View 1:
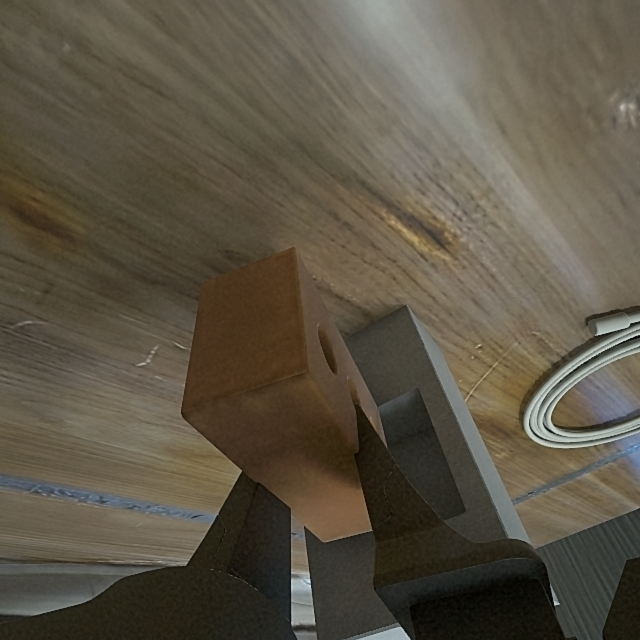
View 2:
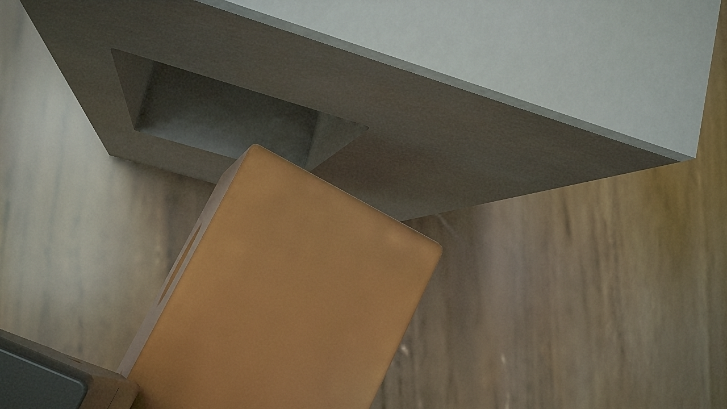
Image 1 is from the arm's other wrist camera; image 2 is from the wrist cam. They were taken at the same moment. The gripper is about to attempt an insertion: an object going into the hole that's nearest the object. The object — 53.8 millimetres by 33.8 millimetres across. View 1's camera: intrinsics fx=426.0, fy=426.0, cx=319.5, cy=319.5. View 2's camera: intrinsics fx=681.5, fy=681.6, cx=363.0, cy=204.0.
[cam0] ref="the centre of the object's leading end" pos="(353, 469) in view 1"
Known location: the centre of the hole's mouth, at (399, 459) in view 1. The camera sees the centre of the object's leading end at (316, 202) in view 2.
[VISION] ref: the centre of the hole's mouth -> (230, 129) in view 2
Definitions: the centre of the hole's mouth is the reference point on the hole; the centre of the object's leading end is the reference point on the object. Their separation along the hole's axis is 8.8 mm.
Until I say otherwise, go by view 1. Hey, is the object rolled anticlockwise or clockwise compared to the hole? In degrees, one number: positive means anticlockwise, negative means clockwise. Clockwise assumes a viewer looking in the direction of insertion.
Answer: -2

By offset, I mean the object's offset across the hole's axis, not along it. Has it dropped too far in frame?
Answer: Yes

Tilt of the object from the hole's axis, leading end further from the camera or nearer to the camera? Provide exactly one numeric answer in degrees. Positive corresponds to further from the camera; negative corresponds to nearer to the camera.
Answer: +6

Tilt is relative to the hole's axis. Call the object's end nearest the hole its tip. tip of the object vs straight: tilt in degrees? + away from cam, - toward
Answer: +6°

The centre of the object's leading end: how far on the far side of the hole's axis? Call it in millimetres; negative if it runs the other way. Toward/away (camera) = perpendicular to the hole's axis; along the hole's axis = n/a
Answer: +11.6

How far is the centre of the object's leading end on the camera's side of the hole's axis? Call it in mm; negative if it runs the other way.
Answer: -11.6

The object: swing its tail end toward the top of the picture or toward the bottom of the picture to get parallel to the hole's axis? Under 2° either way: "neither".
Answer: down

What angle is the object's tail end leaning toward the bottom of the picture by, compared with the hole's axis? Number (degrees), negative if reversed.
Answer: -11

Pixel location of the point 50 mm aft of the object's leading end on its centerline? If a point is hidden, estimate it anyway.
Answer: (310, 409)

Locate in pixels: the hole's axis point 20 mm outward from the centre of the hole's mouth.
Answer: (378, 443)

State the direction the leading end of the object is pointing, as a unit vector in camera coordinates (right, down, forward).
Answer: [0.36, 0.66, 0.66]

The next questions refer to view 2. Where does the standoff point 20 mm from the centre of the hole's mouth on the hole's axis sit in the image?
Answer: (201, 234)

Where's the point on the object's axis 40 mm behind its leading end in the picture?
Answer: (215, 400)

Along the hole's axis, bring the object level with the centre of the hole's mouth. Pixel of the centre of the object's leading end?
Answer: (327, 157)

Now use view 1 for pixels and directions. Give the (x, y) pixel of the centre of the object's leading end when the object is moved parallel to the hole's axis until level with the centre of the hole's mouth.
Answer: (362, 475)
